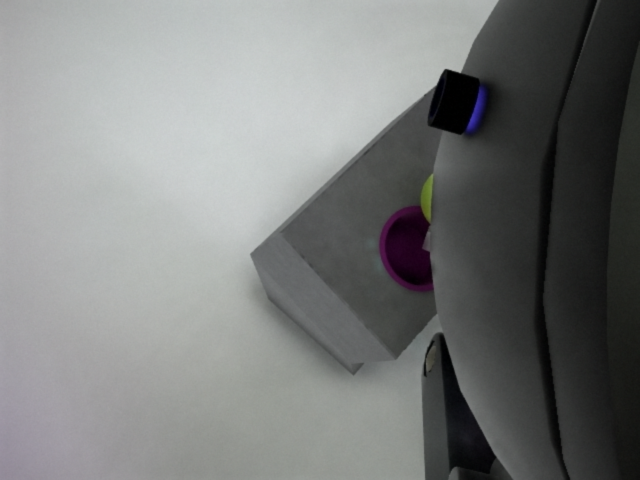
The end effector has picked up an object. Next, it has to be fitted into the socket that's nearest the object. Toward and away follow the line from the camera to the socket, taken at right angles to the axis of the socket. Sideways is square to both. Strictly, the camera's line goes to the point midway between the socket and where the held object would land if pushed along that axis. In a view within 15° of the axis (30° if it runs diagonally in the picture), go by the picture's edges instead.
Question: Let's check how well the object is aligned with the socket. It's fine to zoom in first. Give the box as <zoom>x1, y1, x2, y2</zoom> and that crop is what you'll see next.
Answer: <zoom>310, 70, 580, 340</zoom>
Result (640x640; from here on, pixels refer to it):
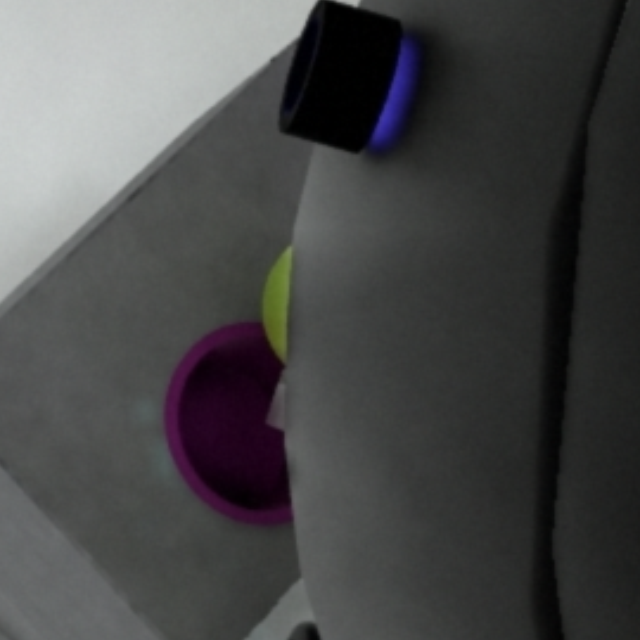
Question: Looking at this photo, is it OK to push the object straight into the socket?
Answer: Not yet. Tilt the object's rear end 7 degrees toward the top of the picture and 22 degrees to the far side, pivoting on its leading end. Shift the object 9 mm toward the bottom of the picture and 12 mm to the near side. Then slide it straight in.
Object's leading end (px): (344,307)
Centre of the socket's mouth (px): (259,422)
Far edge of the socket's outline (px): (331,390)
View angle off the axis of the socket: 29 degrees
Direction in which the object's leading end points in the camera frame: [-0.03, -0.08, 1.00]
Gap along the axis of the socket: 8 mm
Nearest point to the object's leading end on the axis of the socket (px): (291,410)
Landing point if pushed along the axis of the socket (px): (311,322)
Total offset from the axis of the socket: 15 mm
